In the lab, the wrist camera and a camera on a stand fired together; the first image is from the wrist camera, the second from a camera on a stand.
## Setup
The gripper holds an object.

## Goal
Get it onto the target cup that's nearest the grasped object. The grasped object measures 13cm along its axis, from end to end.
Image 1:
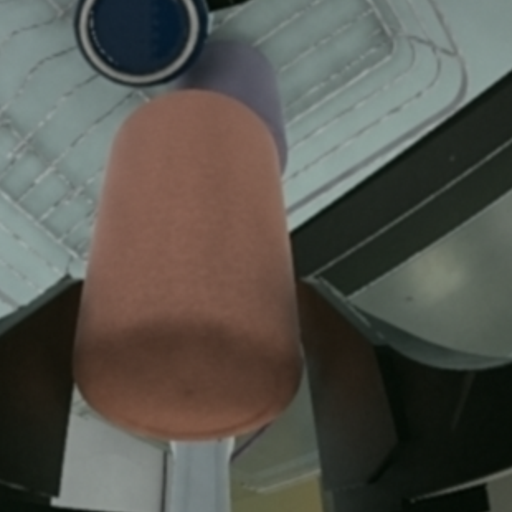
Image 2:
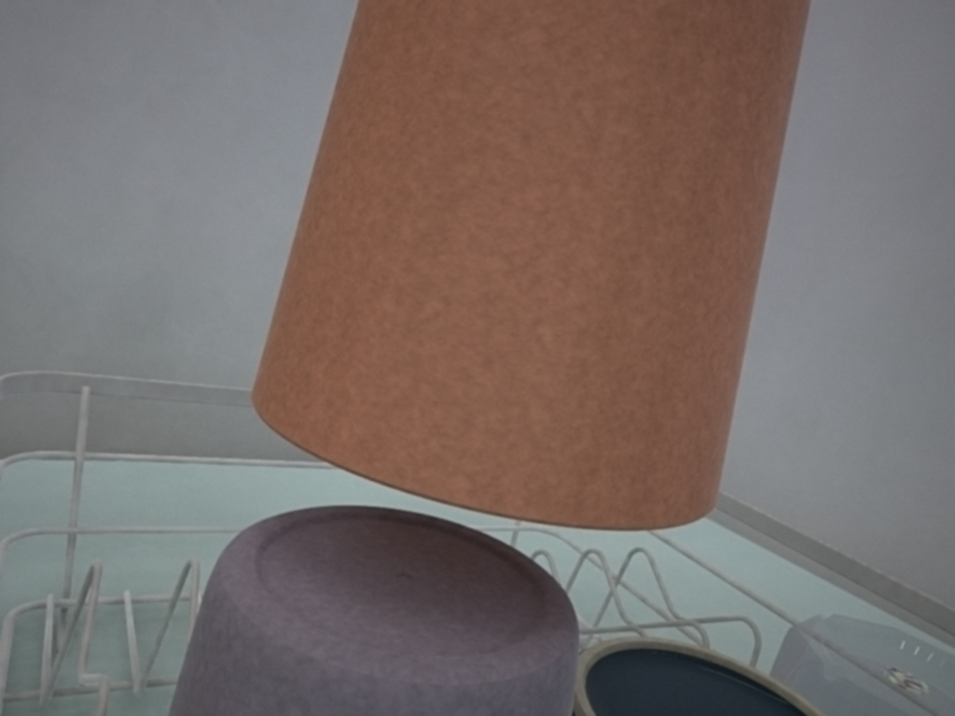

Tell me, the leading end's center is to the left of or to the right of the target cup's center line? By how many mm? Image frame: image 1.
left, 22 mm
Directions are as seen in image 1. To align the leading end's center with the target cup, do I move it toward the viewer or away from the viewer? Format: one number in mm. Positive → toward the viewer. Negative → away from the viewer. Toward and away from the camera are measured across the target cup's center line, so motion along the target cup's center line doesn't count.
-6
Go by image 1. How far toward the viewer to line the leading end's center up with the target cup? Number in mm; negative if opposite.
-6
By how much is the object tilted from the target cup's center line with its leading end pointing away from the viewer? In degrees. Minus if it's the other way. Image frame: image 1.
0
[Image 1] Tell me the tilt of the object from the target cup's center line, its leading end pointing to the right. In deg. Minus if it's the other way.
-1
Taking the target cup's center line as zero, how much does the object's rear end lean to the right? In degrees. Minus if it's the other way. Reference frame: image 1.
1
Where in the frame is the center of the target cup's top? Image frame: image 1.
(234, 161)
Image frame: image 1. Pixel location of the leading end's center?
(193, 171)
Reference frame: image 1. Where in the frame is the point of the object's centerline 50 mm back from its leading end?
(191, 227)
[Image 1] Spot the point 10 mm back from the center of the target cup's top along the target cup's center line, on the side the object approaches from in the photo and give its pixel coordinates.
(235, 170)
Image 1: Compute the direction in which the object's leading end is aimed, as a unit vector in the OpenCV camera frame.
[-0.01, -0.60, 0.80]
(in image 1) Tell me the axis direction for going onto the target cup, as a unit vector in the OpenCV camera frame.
[0.00, -0.61, 0.79]
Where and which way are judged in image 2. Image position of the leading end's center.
(485, 432)
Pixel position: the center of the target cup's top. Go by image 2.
(405, 571)
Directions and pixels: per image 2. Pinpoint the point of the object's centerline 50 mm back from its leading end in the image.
(545, 170)
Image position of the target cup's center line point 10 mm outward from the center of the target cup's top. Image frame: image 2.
(417, 515)
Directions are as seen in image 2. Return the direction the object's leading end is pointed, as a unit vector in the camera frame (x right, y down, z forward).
[-0.22, 0.96, 0.15]
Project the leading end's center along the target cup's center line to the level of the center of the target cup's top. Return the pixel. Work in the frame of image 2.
(462, 534)
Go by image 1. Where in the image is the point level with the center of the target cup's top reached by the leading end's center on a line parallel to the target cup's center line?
(194, 153)
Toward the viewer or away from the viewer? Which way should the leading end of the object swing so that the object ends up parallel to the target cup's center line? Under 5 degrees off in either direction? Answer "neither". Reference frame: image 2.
neither
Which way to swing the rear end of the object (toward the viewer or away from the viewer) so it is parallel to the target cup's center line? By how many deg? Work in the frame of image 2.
away, 1 degree
